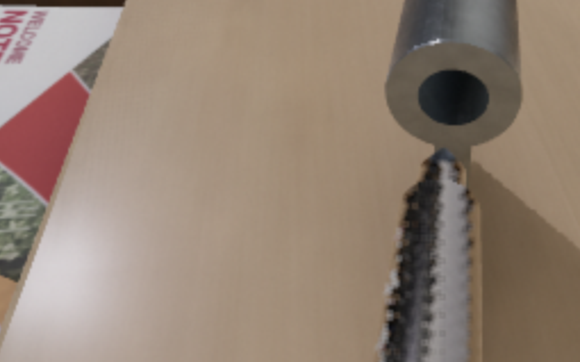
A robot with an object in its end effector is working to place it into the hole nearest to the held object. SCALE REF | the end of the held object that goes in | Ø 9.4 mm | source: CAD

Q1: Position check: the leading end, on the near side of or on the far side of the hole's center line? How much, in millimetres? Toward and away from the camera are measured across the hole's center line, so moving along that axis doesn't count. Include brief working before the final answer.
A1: Leading end at (443, 151), hole at (453, 98)
Gap along the axis ≈ 14.7 mm
Pushed straight in, it lands at (450, 82)
Its miss has a component of 15.2 px to the near side
Scale that way ≈ 5.18 px/mm
Offset = 15.2 / 5.18 = 2.9 mm
Final answer: Near side, 2.9 mm
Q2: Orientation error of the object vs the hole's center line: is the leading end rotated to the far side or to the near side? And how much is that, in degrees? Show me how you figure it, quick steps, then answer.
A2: If it were straight, the object would be seen about 44° from end-on
It's seen about 35° from end-on
Its tail end leans 44 - 35 = 9° to the near side, so its leading end points to the far side
Final answer: Far side, 9 deg
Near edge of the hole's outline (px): (455, 69)
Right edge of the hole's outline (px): (489, 101)
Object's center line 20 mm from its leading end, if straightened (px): (431, 284)
